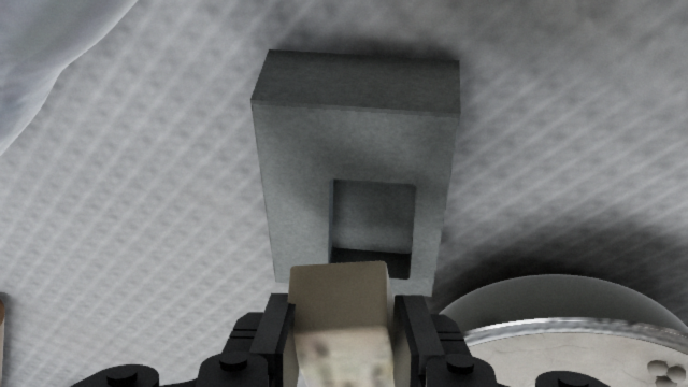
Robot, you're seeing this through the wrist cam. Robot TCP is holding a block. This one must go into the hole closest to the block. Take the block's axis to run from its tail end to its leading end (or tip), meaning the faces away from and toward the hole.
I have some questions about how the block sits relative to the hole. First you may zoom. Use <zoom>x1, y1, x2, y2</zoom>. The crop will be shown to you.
<zoom>190, 47, 530, 387</zoom>
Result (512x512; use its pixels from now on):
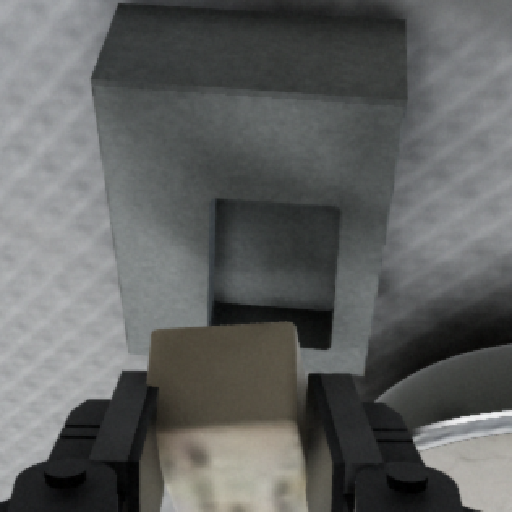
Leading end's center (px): (236, 384)
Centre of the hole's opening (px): (271, 279)
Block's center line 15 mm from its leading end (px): (234, 465)
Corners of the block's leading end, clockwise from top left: (141, 327), (300, 319), (315, 432), (185, 436)
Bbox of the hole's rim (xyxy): [202, 196, 346, 350]
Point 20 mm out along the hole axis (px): (261, 359)
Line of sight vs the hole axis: 49 degrees
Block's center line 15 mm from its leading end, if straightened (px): (226, 459)
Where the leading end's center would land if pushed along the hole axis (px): (252, 267)
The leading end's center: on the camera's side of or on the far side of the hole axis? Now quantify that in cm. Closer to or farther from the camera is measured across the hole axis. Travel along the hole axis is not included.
Camera's side, 0.3 cm
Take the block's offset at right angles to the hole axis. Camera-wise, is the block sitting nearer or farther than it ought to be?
nearer
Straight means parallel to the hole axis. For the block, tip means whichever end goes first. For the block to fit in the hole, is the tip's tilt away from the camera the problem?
No
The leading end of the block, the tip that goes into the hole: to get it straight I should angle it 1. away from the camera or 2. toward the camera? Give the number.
1
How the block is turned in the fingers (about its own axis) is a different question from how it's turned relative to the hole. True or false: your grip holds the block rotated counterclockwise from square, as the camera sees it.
True
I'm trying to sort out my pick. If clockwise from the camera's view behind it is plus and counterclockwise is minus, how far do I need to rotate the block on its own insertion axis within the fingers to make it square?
8°
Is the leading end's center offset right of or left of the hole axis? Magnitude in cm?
Left, 0.4 cm
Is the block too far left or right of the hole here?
left
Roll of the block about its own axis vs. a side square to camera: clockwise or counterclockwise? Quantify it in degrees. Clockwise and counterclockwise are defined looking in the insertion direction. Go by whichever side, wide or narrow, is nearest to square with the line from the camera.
Counterclockwise, 8 degrees
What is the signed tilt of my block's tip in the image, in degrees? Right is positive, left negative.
-6°
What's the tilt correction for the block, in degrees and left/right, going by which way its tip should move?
6° right
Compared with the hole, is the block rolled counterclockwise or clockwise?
Counterclockwise
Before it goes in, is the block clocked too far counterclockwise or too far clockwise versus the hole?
counterclockwise
